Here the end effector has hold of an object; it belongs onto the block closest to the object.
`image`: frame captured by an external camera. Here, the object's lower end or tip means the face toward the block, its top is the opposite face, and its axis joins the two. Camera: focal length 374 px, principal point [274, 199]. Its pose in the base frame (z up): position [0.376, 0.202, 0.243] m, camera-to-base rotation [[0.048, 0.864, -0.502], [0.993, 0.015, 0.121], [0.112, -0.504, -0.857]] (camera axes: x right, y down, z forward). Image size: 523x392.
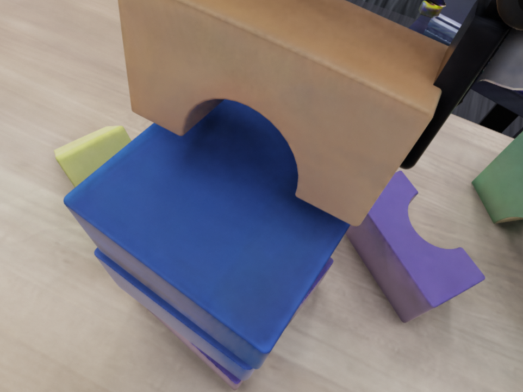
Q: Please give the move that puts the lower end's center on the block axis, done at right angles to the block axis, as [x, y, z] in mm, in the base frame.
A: [11.0, -9.9, 0.0]

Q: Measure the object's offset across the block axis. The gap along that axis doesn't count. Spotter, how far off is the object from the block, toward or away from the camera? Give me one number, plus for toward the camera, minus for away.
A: -12 mm

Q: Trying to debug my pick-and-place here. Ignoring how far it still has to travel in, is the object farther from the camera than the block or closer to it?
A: Farther

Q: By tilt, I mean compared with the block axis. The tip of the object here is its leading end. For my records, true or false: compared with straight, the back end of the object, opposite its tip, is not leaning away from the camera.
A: False

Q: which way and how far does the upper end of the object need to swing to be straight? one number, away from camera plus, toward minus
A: -9°

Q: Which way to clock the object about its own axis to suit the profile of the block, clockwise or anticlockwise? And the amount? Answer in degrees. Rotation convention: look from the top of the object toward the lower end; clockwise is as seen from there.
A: 5° clockwise

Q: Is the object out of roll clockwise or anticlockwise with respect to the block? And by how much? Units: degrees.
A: 5° anticlockwise

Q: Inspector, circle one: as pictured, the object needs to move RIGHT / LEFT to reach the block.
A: Left

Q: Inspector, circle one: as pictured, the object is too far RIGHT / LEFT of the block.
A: Right

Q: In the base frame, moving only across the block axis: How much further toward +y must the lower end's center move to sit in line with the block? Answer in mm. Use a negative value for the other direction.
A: -10

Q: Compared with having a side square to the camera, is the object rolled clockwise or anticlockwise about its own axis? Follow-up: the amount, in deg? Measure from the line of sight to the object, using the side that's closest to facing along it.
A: 19° clockwise

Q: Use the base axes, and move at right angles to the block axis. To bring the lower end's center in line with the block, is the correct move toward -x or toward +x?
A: +x

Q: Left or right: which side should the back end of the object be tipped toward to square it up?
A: Left

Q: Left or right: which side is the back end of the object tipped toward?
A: Right

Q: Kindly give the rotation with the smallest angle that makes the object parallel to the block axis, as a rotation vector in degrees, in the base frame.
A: [6, 9, 0]

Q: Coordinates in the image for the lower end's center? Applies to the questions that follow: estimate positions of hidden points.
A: [267, 133]

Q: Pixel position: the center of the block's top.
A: [234, 183]

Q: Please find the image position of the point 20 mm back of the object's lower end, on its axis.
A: [280, 78]

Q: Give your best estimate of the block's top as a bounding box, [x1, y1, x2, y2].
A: [55, 69, 387, 358]

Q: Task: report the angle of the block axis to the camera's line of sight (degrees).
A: 33

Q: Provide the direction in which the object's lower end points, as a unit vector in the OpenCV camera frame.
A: [-0.20, 0.63, 0.75]

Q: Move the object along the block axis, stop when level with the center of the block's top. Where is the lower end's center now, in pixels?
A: [263, 157]

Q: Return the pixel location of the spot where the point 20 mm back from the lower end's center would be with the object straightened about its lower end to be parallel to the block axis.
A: [274, 85]

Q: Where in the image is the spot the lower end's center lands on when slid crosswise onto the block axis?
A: [235, 161]
